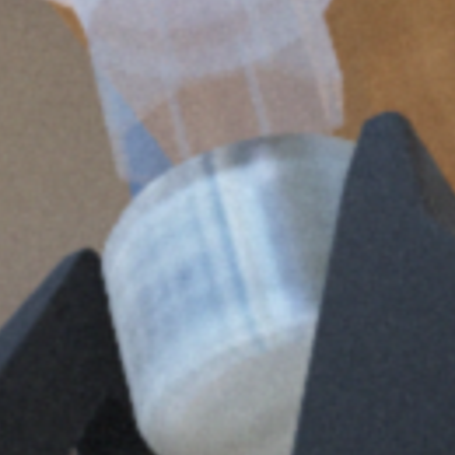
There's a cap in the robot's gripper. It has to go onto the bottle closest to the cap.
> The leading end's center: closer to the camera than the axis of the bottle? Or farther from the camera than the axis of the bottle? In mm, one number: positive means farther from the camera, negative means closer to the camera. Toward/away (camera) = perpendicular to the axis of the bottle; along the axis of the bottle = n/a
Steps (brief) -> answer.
Leading end at (254, 217), bottle at (229, 129)
Gap along the axis ≈ 8.7 mm
Pushed straight on, it lands at (232, 136)
Its miss has a component of 7.8 px farther from the camera
Scale that way ≈ 4.93 px/mm
Offset = 7.8 / 4.93 = 1.6 mm
=> +1.6
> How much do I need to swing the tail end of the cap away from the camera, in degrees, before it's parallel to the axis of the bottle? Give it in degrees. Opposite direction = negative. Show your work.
If it were straight, the cap would be seen about 65° from end-on
It's seen about 58° from end-on
Its tail end leans 65 - 58 = 7° closer to the camera, so its leading end points farther from the camera
=> +7
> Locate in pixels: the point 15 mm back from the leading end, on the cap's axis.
(291, 359)
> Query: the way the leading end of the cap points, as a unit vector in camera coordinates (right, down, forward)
[-0.23, -0.70, 0.67]
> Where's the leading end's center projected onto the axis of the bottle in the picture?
(250, 210)
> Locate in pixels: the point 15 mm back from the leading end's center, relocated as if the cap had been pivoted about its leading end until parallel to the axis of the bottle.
(294, 367)
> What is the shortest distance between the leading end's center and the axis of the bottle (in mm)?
1.6 mm
